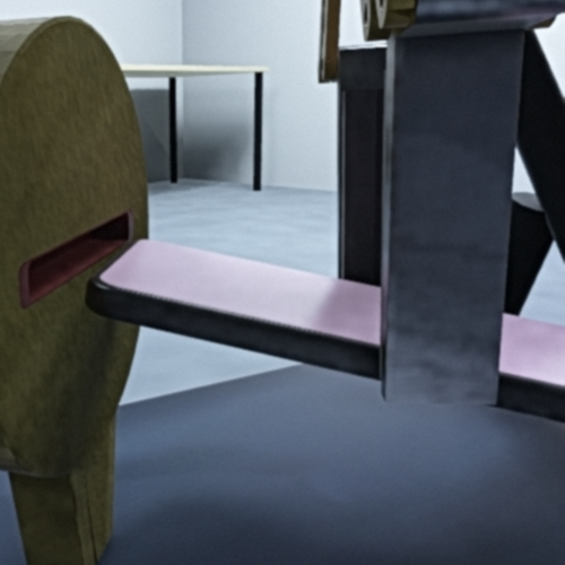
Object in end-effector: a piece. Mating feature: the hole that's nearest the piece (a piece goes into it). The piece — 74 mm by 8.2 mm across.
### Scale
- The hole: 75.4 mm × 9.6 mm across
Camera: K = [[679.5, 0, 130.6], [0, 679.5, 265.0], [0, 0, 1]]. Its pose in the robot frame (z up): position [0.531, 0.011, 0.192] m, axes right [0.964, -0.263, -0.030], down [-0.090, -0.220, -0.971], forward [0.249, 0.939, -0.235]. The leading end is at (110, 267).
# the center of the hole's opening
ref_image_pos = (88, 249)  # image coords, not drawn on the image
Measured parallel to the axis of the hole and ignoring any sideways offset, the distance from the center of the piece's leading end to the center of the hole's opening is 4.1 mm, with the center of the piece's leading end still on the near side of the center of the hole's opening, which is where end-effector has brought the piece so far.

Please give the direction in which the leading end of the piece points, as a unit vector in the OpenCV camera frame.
[-0.97, -0.21, 0.14]
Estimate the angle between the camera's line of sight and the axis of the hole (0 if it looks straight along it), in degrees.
69 degrees
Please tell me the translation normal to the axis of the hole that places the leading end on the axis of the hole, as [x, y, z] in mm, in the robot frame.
[-3.5, -5.3, 6.6]
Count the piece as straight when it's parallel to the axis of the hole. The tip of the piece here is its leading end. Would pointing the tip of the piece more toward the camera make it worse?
Yes
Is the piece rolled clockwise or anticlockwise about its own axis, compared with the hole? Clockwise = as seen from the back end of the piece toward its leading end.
clockwise
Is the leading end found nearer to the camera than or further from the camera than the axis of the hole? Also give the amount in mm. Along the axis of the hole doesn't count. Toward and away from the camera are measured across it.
further, 8 mm
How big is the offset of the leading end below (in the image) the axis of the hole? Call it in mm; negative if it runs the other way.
5
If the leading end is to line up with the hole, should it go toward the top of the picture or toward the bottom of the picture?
up
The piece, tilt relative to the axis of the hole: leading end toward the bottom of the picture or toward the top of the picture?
up
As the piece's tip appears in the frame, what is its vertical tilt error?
Tip tilted up
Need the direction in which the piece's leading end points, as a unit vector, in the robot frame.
[-0.88, 0.44, 0.20]
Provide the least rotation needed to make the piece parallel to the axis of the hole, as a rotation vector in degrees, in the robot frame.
[-6, -10, -7]
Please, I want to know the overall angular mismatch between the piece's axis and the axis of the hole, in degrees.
13 degrees
